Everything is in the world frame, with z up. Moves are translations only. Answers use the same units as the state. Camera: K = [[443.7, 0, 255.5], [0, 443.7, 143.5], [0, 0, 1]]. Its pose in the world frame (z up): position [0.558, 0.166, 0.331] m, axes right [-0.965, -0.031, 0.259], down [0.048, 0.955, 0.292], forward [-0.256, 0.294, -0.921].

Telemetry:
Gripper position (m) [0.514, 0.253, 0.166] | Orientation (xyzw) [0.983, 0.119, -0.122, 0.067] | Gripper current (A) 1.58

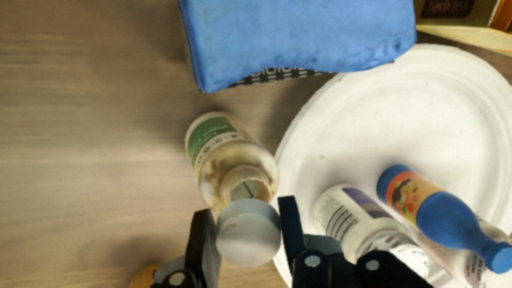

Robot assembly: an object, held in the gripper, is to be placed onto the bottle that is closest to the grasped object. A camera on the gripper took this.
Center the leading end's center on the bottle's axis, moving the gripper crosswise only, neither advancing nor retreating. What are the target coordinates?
[0.508, 0.251, 0.166]
